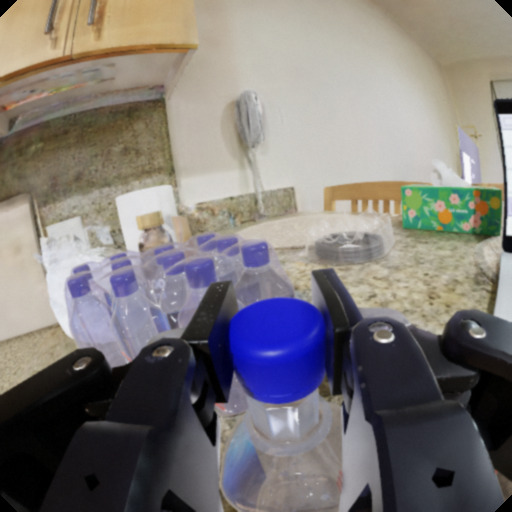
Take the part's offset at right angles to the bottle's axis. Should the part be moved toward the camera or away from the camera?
toward the camera
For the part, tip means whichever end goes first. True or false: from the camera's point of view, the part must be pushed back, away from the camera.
False
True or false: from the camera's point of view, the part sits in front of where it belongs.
False
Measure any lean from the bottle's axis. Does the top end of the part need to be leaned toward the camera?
No
